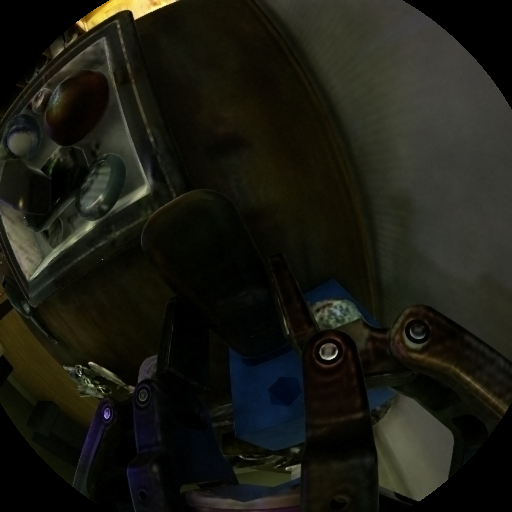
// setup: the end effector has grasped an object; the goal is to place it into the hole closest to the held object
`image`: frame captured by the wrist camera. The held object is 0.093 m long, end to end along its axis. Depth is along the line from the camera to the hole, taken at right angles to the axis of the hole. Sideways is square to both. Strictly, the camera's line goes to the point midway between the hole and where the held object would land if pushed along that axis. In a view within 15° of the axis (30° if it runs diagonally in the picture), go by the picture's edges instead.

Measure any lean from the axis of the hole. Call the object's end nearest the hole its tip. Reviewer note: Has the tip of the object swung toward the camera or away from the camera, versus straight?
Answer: The tip has swung 12° away from the camera.
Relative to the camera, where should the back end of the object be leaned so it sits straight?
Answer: Away from the camera
